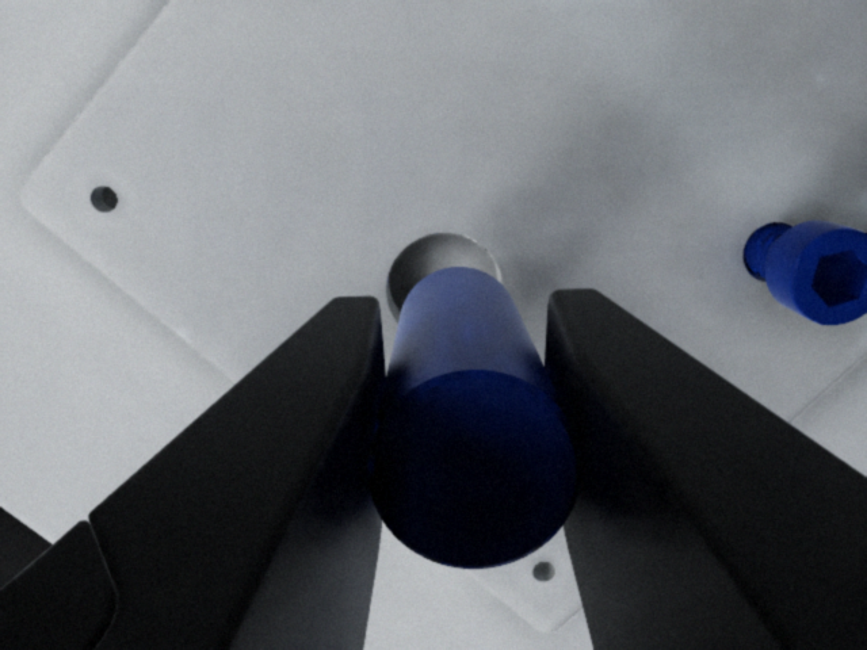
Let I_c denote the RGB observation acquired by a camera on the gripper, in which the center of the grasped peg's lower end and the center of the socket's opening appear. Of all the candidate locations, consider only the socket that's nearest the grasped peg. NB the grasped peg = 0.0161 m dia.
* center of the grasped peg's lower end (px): (458, 324)
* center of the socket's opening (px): (444, 290)
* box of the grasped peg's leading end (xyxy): [399, 266, 518, 381]
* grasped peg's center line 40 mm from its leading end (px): (470, 431)
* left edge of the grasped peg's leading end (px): (399, 324)
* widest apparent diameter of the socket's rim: 115 px
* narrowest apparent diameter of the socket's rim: 111 px
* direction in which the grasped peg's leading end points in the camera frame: [0.01, -0.23, 0.97]
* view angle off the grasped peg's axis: 13°
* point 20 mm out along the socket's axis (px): (450, 326)
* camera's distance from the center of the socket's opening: 11.7 cm
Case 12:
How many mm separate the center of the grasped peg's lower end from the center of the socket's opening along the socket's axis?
Unclear when looking along the axis: about 10 to 22 mm. A side view would settle it.
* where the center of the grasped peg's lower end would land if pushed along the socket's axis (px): (454, 302)
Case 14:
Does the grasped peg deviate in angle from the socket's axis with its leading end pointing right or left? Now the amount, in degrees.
right, 2°
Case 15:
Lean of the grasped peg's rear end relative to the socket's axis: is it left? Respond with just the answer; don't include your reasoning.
yes
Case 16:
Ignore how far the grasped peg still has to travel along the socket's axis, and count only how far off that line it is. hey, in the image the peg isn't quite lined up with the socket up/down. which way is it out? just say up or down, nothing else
down
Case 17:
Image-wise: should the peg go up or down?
Up
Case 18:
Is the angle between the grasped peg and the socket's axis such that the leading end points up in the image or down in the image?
down
